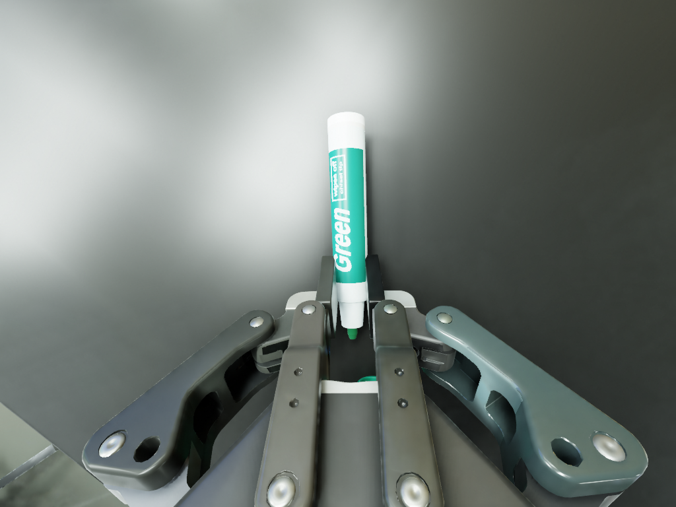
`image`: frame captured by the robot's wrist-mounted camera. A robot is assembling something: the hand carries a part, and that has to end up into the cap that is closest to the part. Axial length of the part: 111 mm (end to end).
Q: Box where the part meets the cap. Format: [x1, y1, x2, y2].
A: [300, 240, 460, 400]
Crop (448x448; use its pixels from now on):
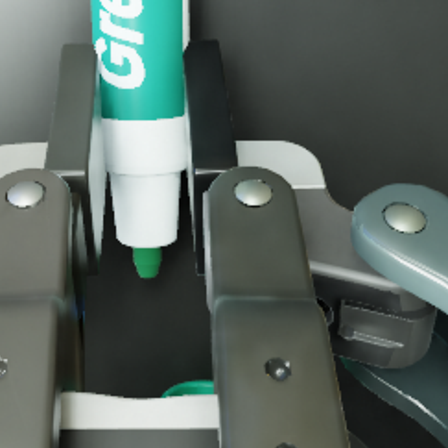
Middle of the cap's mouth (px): (202, 399)
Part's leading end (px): (148, 276)
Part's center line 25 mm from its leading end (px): (143, 143)
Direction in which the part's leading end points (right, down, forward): [0.03, 1.00, 0.06]
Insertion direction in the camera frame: [0.05, 1.00, 0.04]
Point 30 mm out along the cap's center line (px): (195, 243)
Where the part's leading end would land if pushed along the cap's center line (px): (154, 407)
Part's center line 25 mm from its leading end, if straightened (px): (141, 142)
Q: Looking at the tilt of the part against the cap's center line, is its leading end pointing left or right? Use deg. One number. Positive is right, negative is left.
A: -0.9
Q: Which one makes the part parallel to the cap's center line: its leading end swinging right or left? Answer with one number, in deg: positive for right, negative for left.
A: 0.9
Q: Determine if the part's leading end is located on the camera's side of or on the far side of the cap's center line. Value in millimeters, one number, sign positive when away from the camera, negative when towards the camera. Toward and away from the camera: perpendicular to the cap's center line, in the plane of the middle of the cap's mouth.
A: -3
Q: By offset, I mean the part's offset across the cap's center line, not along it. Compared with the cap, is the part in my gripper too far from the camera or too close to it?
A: It's too close to the camera.
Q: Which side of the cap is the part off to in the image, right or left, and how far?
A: Left, 9 mm
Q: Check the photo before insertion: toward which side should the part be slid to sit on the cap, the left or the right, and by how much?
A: The right, 9 mm
